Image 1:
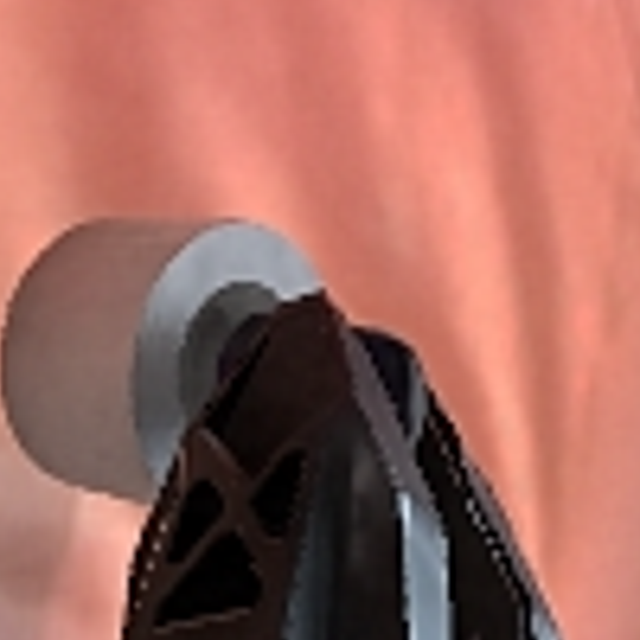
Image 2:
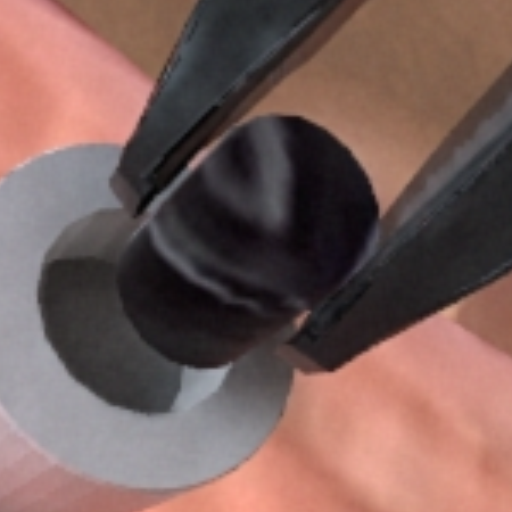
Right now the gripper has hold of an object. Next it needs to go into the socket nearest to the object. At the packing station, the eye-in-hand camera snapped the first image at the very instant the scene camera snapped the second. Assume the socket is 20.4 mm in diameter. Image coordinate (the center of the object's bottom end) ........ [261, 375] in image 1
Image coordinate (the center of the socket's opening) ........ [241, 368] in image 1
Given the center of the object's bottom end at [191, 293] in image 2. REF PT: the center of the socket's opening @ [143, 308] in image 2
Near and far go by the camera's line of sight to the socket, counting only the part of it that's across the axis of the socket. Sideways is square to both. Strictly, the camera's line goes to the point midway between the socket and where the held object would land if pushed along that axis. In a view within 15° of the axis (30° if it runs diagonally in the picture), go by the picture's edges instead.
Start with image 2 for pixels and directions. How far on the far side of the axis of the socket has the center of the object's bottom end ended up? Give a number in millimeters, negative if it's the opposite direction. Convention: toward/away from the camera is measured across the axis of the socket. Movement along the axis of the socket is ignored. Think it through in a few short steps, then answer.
Image 2: leading end at [191, 293], socket at [143, 308]
Image 1: leading end at [261, 375], socket at [241, 368]
Let g be the gap along the axis, d the offset away from image 2's camera, and s the offset downward in image 2
s ≈ 1.7 mm
In image 2 it looks 4.2 mm out along the axis: 0.54 g + 0.84 d - 0.01 s = 4.2
In image 1 it looks 2.3 mm out along the axis: 0.71 g - 0.34 d - 0.62 s = 2.3
Solving: g = 5.5 mm, d = 1.5 mm
Answer: +1.5
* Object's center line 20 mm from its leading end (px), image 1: [398, 406]
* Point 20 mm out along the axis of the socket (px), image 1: [373, 386]
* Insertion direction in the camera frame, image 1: [-0.70, 0.09, 0.71]
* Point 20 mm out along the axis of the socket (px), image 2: [251, 217]
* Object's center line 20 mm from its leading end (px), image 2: [320, 181]
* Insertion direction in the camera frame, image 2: [-0.47, 0.29, 0.84]
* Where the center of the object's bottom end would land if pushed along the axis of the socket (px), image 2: [165, 314]
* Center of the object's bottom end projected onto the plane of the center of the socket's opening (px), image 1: [228, 371]

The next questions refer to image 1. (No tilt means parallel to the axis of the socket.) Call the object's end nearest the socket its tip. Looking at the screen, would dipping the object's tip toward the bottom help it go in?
Yes

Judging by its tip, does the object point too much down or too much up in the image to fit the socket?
up
